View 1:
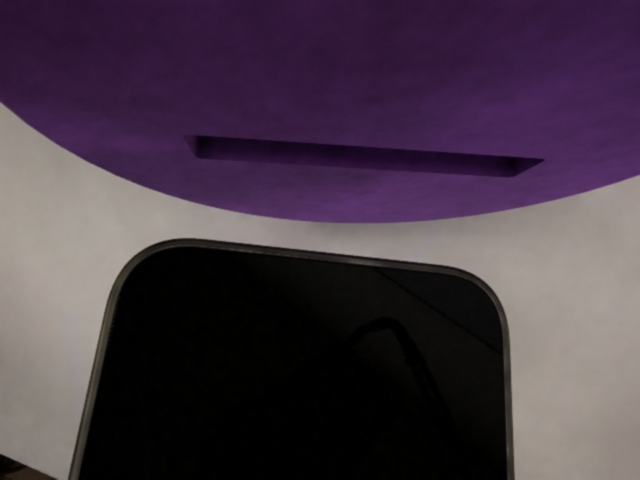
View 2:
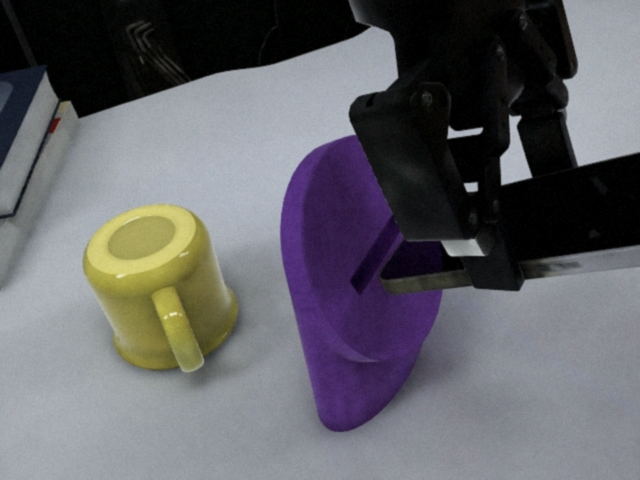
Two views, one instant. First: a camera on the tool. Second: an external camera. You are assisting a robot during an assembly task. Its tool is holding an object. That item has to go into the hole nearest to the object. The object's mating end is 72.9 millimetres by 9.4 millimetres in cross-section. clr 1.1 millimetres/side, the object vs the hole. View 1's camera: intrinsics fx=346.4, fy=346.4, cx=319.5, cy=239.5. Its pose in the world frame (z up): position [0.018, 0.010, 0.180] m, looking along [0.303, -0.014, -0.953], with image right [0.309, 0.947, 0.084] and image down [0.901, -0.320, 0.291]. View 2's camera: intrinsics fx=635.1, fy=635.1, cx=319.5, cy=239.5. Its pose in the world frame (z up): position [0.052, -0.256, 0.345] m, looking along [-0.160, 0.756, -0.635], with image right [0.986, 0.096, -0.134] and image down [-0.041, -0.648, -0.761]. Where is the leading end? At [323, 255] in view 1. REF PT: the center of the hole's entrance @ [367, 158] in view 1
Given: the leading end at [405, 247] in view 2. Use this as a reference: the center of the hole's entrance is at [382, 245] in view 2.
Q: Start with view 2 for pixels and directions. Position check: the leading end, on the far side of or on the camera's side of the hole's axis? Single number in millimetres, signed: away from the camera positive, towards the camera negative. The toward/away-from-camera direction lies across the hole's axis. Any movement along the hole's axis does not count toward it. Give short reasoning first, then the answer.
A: View 2: leading end at [405, 247], hole at [382, 245]
View 1: leading end at [323, 255], hole at [367, 158]
Let g be the gap along the axis, d the offset away from view 2's camera, and s the offset downward in view 2
s ≈ 3.3 mm
In view 2 it looks 12.2 mm out along the axis: 0.8 g + 0.6 d = 12.2
In view 1 it looks -8.6 mm across the axis (right is positive): 0.69 d - 0.73 s = -8.6
Solving: g = 22.0 mm, d = -9.0 mm
Answer: -9.0

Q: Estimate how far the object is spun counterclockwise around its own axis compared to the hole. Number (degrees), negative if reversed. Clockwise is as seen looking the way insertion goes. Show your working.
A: Across its leading end, its midline runs from [401, 240] to [409, 253]
Matched to the hole, that would run from [400, 240] to [409, 253]
So it's rolled about 2° clockwise
Answer: -2

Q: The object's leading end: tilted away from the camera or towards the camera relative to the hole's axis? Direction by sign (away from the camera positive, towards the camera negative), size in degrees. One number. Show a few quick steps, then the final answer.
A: If it were straight, the object would be seen about 55° from end-on
It's seen about 51° from end-on
Its rear end leans 55 - 51 = 4° towards the camera, so its leading end points away from the camera
Answer: 4
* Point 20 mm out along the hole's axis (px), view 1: [367, 249]
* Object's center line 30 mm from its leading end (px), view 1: [309, 419]
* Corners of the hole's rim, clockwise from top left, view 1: [181, 134], [547, 159], [512, 177], [196, 158]
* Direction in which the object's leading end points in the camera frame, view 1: [0.09, -0.97, 0.22]
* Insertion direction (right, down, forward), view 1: [0.02, -0.99, 0.17]
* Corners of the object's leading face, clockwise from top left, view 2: [424, 208], [431, 221], [384, 289], [375, 276]
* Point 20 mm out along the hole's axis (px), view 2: [410, 240]
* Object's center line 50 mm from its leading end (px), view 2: [483, 232]
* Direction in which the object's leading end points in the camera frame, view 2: [-0.67, 0.15, 0.73]
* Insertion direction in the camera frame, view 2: [-0.73, 0.16, 0.67]
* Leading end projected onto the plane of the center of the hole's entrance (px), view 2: [373, 252]
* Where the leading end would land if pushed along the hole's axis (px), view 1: [326, 152]
